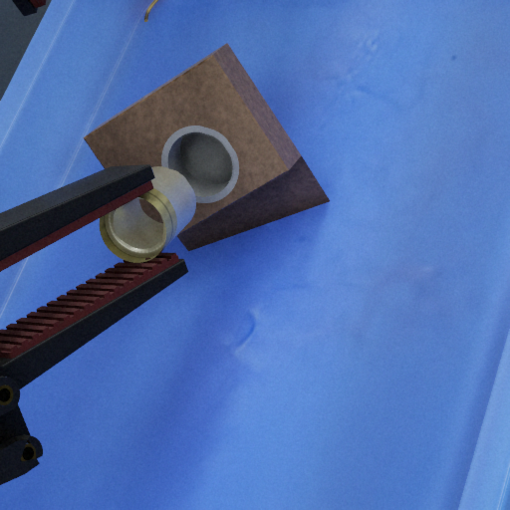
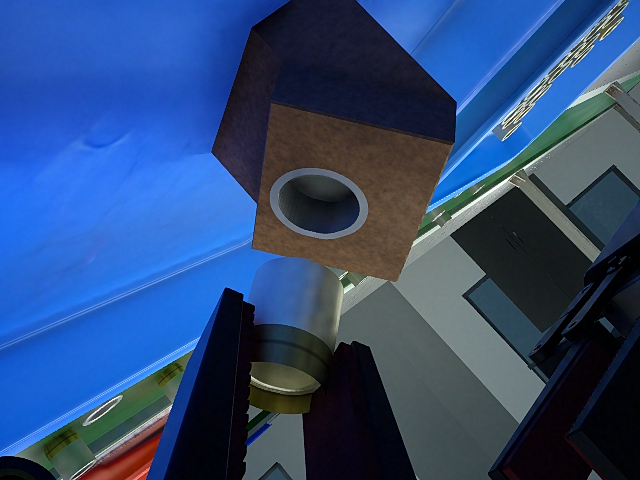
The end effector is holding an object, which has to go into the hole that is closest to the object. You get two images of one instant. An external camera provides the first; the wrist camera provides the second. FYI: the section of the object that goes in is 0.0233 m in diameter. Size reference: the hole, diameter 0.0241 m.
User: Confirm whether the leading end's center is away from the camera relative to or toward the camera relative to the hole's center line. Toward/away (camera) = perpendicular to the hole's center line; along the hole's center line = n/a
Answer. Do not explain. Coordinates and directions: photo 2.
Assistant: toward

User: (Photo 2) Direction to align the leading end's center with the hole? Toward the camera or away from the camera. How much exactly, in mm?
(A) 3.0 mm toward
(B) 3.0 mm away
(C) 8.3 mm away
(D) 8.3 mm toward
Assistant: B
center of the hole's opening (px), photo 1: [200, 164]
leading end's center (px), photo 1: [163, 198]
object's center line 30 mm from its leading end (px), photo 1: [132, 229]
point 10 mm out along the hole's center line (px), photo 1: [191, 173]
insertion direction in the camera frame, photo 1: [0.28, -0.36, 0.89]
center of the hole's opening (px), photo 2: [318, 205]
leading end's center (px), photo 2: [299, 285]
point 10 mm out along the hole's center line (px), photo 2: [312, 230]
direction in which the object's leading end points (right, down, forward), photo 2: [0.16, -0.74, 0.65]
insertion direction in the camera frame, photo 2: [0.16, -0.74, 0.65]
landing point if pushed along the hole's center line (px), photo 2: [319, 198]
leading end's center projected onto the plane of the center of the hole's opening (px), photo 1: [193, 169]

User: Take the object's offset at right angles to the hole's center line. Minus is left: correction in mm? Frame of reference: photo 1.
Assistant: 2.4 mm

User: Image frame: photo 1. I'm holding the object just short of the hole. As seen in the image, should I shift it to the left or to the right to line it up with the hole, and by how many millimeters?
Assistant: To the right, 2.4 mm
